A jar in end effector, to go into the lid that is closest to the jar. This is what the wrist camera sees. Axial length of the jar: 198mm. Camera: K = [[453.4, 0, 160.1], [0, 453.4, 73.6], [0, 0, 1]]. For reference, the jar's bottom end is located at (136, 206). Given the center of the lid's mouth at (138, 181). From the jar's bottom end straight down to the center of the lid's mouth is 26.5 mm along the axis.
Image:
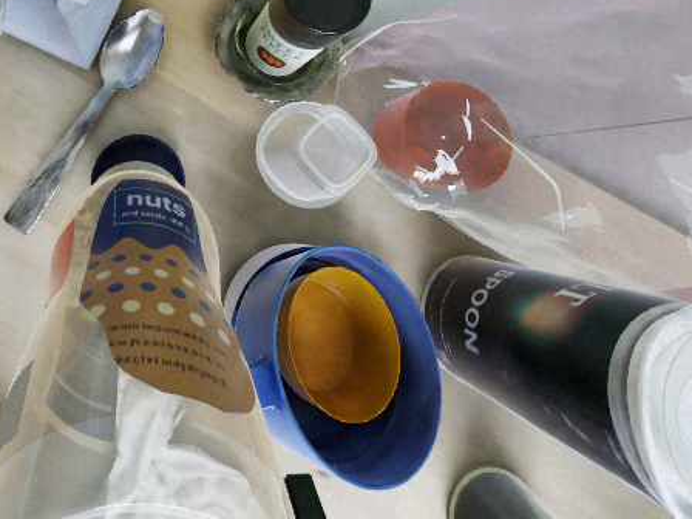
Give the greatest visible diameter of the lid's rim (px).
92 px
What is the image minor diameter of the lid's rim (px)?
89 px
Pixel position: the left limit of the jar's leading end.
(87, 207)
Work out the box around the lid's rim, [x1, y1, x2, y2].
[93, 136, 182, 228]
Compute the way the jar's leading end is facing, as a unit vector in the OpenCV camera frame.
[-0.04, -0.15, 0.99]
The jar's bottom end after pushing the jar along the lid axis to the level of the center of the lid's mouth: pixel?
(136, 204)
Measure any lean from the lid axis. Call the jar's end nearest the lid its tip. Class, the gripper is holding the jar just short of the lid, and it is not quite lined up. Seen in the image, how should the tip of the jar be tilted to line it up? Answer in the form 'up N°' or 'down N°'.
down 22°
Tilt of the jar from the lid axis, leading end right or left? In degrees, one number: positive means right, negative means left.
0
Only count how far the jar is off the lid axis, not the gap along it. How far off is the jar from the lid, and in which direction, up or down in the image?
15.7 mm down
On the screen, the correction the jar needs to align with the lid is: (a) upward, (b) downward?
(a) upward
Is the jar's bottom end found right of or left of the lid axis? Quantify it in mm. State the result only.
left, 0.7 mm
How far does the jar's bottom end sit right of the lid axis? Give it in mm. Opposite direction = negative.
-0.7
